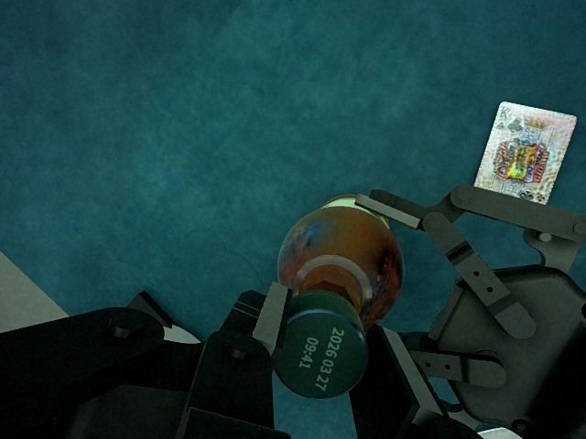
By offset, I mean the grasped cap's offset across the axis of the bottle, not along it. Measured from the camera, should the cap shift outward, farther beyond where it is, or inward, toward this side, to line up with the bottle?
Inward

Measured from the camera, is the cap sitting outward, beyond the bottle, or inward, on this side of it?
Outward

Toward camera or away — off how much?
3.7 mm away from the camera.

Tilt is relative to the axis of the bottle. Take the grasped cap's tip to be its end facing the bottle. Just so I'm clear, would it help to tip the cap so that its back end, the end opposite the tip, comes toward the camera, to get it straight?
No

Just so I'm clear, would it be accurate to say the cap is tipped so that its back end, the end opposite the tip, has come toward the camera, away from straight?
Yes

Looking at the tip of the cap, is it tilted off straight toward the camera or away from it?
Away

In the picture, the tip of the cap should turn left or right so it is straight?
right

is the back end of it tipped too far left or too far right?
right

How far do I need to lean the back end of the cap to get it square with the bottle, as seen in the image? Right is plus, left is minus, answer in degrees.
-8°
